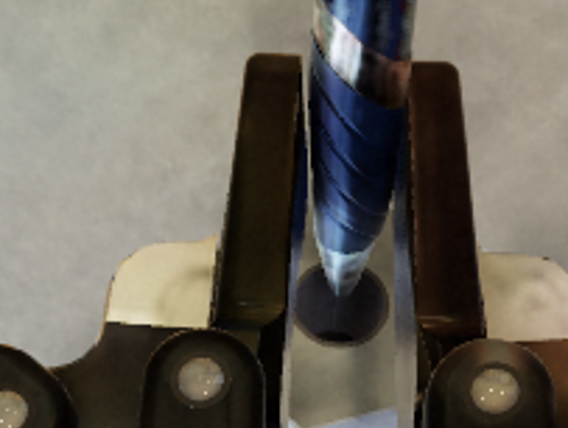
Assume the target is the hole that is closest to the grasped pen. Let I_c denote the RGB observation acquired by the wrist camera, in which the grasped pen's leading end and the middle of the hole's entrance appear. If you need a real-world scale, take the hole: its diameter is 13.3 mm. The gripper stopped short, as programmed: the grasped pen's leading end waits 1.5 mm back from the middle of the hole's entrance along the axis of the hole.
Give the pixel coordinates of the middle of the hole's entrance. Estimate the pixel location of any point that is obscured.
[338, 303]
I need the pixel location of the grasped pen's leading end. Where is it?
[341, 289]
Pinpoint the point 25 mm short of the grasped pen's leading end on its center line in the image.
[351, 183]
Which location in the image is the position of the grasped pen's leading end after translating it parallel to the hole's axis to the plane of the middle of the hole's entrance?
[341, 294]
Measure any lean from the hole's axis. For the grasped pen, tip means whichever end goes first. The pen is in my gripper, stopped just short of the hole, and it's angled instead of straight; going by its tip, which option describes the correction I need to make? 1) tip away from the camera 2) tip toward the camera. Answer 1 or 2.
1
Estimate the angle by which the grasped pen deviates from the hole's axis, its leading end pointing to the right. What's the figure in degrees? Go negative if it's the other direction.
1
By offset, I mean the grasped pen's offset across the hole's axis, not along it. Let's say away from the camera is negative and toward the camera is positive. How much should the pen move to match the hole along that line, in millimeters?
+1.6 mm
